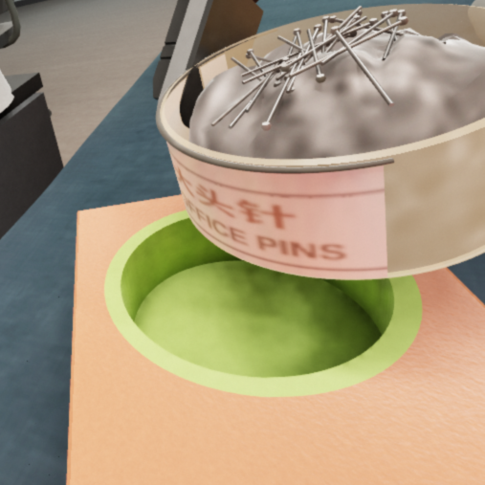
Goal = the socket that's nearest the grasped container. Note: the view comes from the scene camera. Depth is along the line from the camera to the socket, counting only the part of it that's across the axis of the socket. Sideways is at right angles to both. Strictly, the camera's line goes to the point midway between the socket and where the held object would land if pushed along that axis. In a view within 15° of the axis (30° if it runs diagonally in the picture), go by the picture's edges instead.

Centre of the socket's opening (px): [240, 277]
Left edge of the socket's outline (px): [123, 269]
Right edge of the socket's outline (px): [392, 286]
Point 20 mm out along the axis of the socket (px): [234, 214]
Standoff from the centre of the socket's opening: 30 mm
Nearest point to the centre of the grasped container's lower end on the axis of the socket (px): [230, 178]
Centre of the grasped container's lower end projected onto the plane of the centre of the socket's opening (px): [328, 286]
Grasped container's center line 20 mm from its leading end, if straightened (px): [330, 90]
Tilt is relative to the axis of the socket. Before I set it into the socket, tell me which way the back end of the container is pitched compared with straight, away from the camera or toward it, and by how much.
Toward the camera by 5.4°
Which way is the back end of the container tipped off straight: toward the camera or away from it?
The back end is tipped toward the camera.
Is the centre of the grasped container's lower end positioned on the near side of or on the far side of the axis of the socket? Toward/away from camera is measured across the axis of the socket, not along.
Near side
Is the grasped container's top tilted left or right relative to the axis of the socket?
Left
